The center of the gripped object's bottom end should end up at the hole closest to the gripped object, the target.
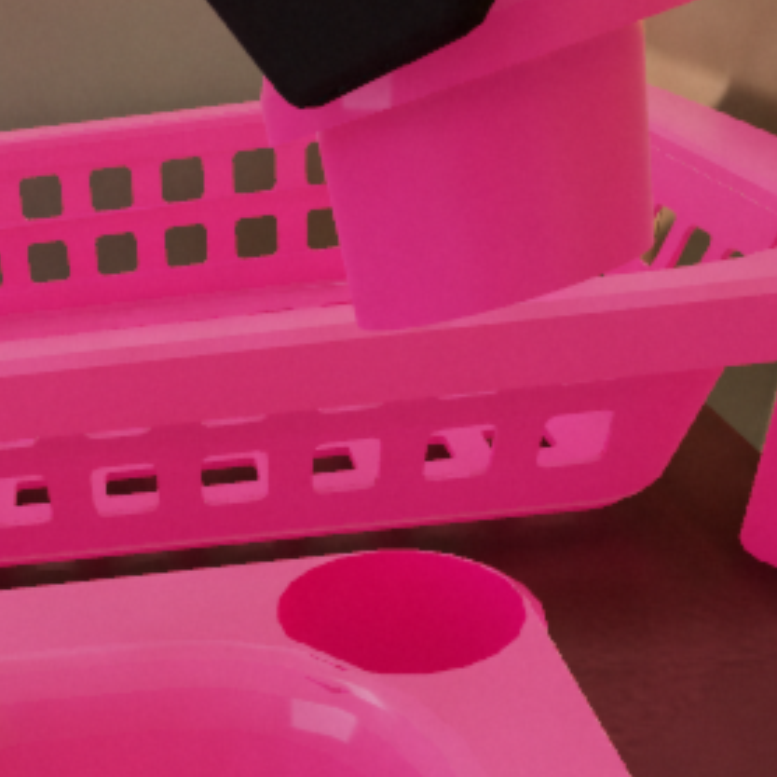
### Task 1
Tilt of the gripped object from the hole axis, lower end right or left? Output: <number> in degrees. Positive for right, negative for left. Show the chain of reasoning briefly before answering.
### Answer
Lower end at (499, 283)
10 mm back along its center line: (479, 139)
If it were straight, that would be at (514, 135)
The difference has a component of 33.8 px left
At about 14.41 px/mm, that's 33.8 / 14.41 = 2.3 mm
Its top leans asin(2.3 / 10) = 13° that way, so its lower end points right
Answer: 13
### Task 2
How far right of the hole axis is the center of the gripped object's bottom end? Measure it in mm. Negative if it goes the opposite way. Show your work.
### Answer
Lower end at (499, 283), hole at (397, 609)
Gap along the axis ≈ 30.8 mm
Pushed straight in, it lands at (464, 628)
Its miss has a component of 67.6 px right
Scale that way ≈ 10.68 px/mm
Offset = 67.6 / 10.68 = 6.3 mm
Answer: 6.3
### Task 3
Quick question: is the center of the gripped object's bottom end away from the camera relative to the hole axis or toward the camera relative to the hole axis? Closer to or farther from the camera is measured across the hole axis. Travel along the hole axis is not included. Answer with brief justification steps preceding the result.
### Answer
Lower end at (499, 283), hole at (397, 609)
Gap along the axis ≈ 30.8 mm
Pushed straight in, it lands at (464, 628)
Its miss has a component of 17.3 px toward the camera
Scale that way ≈ 5.36 px/mm
Offset = 17.3 / 5.36 = 3.2 mm
Answer: toward
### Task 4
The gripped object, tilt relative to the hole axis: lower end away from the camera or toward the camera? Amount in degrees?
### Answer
toward, 8°
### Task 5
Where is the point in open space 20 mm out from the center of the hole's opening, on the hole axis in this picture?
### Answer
(409, 406)
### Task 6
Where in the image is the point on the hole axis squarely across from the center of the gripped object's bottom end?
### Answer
(417, 274)
